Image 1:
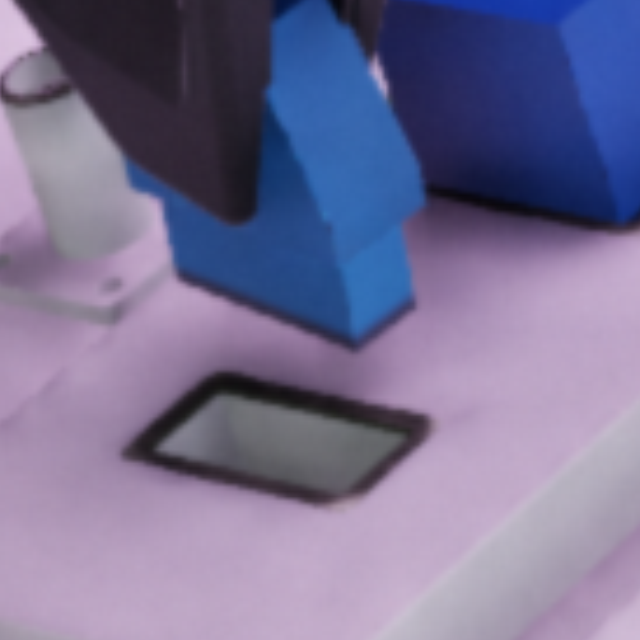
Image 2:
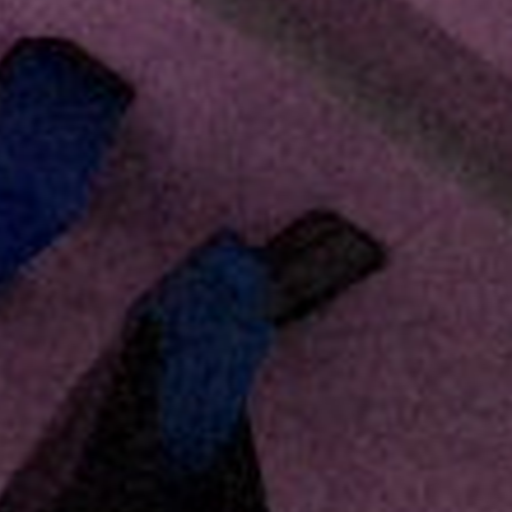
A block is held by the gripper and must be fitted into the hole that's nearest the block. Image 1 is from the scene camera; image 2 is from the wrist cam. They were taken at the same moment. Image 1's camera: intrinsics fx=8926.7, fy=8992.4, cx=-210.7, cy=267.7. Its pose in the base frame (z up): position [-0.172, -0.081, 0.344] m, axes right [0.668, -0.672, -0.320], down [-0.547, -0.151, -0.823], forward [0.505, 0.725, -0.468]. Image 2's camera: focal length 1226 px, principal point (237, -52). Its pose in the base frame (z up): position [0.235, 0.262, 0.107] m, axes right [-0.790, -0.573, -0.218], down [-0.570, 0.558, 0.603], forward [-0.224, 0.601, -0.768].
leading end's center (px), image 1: (295, 293)
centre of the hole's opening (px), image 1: (278, 439)
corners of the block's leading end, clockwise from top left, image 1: (175, 280), (235, 235), (417, 307), (357, 352)
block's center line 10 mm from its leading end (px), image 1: (273, 181)
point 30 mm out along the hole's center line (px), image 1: (154, 95)
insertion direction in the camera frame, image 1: [0.32, 0.82, 0.47]
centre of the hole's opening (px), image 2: (298, 271)
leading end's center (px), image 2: (197, 281)
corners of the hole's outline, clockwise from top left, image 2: (221, 287), (323, 215), (381, 255), (275, 322)
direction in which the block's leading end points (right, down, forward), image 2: [0.17, -0.50, 0.85]
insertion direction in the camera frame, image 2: [0.22, -0.60, 0.77]
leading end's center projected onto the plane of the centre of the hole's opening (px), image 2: (207, 245)
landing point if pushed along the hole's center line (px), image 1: (316, 352)
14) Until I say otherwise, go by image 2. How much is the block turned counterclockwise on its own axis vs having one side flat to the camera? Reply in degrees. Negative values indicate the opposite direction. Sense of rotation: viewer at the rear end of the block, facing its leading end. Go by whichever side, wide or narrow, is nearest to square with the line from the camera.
-27.5
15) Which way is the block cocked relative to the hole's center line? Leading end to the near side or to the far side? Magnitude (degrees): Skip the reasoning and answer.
far side, 8.2°
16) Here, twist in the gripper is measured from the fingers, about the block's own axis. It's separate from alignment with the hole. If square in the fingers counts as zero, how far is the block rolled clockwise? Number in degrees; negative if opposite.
1.1
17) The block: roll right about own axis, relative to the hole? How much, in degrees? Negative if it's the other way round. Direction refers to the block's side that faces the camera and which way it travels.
1.9
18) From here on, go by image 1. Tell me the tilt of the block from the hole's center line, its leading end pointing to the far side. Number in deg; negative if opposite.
4.8
